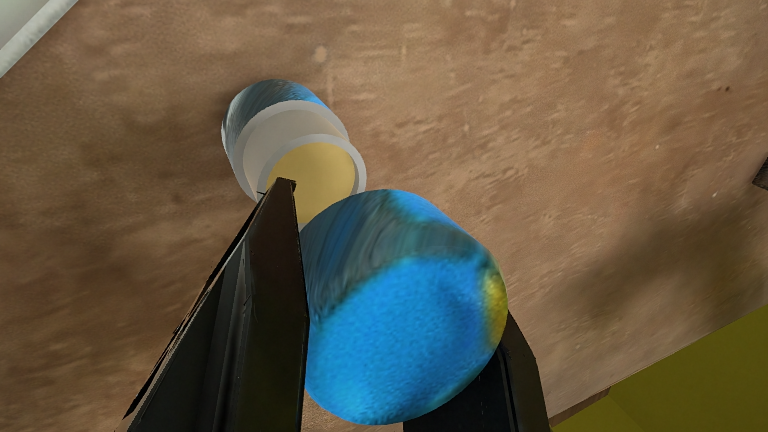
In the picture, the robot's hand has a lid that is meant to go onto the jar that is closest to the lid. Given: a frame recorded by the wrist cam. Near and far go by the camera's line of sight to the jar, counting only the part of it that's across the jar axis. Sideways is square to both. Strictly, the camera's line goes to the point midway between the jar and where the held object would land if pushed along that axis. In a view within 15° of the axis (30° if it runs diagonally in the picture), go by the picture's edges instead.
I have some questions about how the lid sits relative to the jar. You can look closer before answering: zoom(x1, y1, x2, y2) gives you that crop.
zoom(160, 0, 560, 400)
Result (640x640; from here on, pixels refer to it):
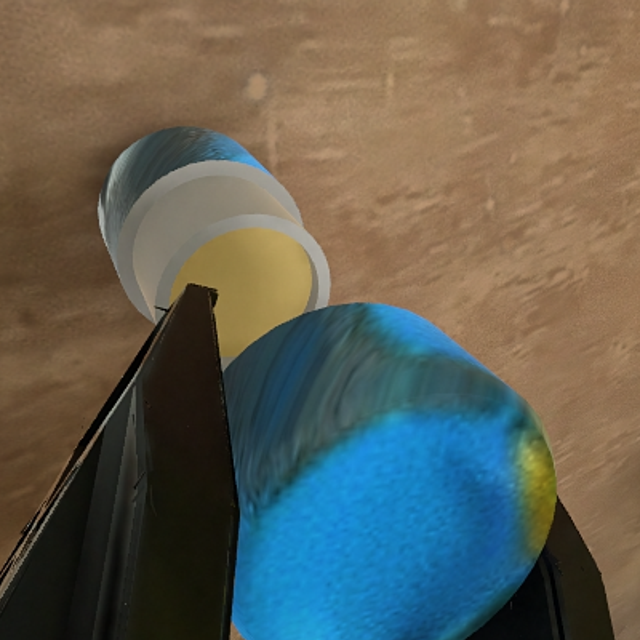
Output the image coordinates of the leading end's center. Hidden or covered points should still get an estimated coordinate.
(338, 440)
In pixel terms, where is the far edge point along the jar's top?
(287, 359)
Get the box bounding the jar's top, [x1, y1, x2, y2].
[154, 213, 330, 376]
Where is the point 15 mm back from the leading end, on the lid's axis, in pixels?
(393, 522)
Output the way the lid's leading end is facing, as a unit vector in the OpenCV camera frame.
[-0.37, -0.40, 0.84]
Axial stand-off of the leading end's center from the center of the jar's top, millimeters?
34.5 mm
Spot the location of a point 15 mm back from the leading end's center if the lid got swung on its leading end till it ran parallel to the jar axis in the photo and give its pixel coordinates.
(402, 535)
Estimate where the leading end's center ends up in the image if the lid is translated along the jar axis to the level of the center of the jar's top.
(243, 299)
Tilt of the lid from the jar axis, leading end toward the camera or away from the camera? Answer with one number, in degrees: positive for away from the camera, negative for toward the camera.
9
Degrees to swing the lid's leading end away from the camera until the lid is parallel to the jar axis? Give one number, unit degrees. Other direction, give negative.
-9
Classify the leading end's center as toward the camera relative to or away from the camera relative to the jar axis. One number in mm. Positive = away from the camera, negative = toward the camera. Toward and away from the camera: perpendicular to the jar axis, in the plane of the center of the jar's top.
-0.4
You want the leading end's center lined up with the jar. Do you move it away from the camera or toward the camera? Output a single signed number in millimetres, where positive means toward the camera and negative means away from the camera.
-0.4
